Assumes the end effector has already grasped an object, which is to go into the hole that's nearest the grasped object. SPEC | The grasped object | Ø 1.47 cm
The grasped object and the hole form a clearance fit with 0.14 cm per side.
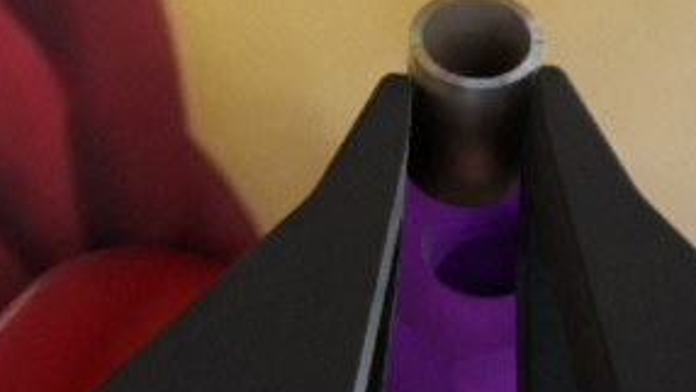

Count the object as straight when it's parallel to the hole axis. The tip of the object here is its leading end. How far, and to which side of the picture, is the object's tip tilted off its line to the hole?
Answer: 9° to the left
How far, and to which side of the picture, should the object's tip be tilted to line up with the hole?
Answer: 9° to the right
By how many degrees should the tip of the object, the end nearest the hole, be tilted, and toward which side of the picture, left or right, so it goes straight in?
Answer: 9° to the right
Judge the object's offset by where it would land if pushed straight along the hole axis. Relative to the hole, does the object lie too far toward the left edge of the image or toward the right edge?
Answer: It lies too far toward the left edge.
